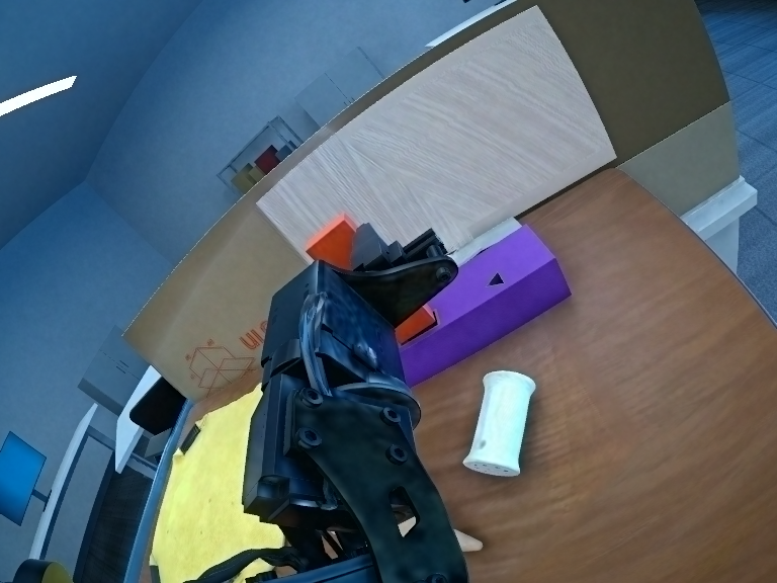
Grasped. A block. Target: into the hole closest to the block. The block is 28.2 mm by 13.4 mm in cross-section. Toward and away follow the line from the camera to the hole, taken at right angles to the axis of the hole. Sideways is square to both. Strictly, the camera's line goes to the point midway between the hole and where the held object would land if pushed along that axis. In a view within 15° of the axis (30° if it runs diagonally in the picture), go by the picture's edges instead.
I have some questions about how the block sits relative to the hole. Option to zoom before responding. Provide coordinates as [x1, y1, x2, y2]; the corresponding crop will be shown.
[320, 200, 490, 370]
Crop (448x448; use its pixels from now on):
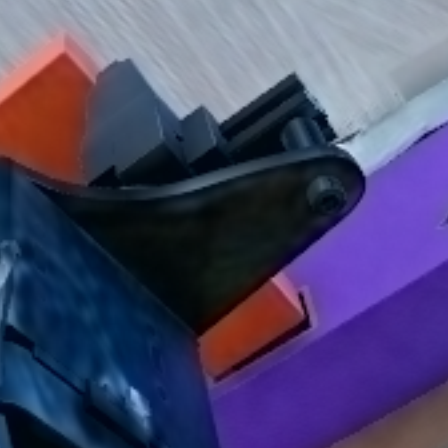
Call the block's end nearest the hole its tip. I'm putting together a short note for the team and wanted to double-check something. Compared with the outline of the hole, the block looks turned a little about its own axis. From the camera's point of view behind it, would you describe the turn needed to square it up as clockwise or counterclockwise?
Clockwise
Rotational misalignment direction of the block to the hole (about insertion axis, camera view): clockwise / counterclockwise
counterclockwise
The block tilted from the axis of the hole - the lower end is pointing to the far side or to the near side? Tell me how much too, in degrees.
Near side, 3 degrees
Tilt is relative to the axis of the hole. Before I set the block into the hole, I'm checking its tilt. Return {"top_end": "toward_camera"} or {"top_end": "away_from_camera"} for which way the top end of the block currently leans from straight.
{"top_end": "away_from_camera"}
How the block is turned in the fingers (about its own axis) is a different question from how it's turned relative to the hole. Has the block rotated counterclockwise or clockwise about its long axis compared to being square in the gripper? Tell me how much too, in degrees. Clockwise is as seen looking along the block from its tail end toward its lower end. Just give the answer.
Counterclockwise, 1 degree
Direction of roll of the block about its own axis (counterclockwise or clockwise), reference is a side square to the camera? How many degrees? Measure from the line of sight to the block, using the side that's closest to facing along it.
Clockwise, 18 degrees
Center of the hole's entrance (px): [258, 337]
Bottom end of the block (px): [254, 333]
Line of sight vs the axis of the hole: 52 degrees
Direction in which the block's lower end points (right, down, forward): [0.61, 0.64, 0.47]
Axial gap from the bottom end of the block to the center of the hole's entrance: 2 mm
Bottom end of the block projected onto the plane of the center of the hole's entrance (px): [258, 337]
